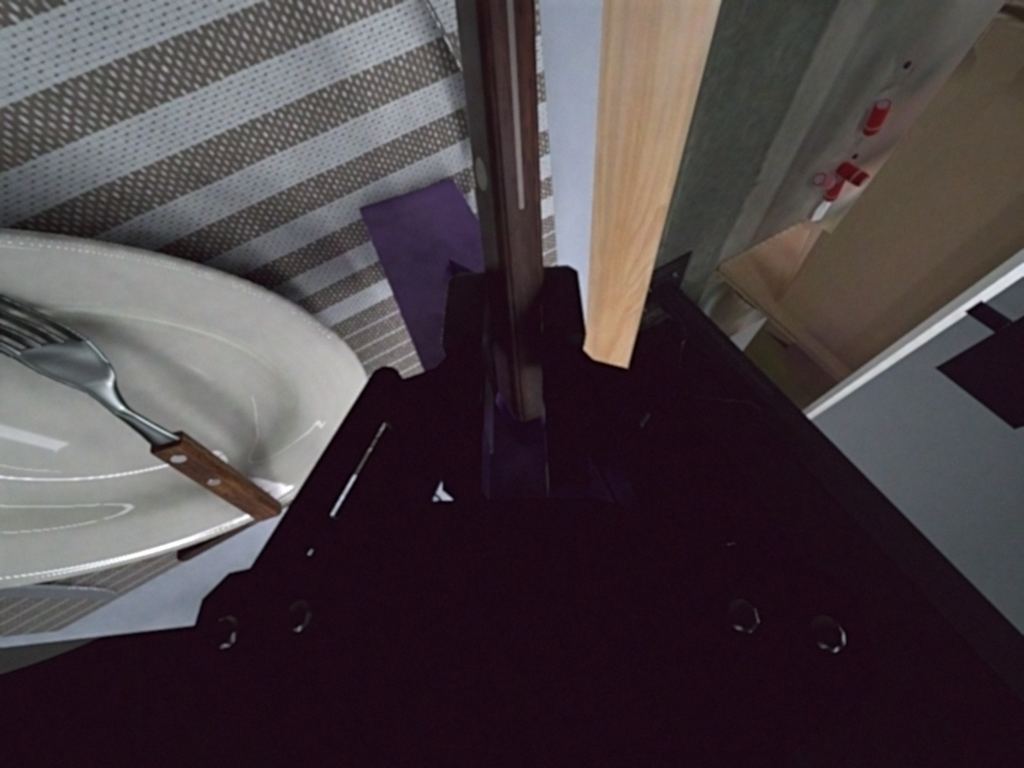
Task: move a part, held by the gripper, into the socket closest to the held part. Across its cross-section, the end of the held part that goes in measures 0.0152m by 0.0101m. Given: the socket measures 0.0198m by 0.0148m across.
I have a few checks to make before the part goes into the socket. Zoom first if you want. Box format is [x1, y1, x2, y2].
[420, 230, 690, 500]
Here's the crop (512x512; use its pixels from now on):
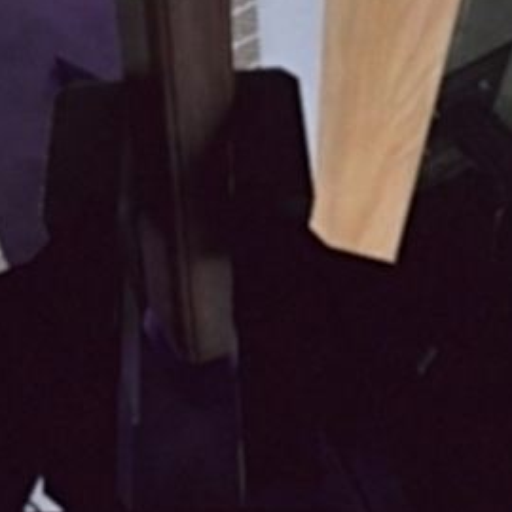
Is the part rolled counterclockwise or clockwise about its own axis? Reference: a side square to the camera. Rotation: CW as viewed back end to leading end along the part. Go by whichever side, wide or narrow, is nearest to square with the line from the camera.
Counterclockwise
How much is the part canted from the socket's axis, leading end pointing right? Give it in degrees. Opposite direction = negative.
1.2
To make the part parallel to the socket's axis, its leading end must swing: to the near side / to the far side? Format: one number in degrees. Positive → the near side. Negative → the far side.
-21.9
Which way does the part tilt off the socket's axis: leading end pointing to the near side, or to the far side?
Near side
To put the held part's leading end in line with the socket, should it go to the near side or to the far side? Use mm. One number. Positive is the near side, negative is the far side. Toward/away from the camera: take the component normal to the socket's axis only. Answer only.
0
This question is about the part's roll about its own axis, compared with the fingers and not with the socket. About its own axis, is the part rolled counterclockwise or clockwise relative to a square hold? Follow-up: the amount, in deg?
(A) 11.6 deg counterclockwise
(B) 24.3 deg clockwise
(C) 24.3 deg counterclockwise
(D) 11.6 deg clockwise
C
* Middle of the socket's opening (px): [205, 342]
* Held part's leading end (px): [194, 336]
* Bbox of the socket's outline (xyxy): [144, 281, 269, 408]
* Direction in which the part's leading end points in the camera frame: [0.07, 0.78, 0.62]
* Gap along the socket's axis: 3 mm
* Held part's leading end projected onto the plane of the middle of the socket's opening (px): [195, 344]
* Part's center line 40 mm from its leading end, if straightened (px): [186, 163]
